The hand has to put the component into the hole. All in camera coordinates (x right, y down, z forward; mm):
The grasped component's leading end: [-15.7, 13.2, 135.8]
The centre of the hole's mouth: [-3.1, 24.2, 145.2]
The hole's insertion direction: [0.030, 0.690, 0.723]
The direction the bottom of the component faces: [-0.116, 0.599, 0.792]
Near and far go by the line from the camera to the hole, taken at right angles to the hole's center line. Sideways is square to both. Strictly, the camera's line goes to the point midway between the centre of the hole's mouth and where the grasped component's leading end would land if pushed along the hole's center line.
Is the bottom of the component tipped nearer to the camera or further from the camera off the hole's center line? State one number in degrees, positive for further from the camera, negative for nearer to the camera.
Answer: 8
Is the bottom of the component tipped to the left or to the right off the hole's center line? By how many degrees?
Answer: Left, 7°
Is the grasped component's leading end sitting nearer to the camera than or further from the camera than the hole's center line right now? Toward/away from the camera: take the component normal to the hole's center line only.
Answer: Further
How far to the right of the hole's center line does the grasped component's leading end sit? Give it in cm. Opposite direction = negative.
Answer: -1.18
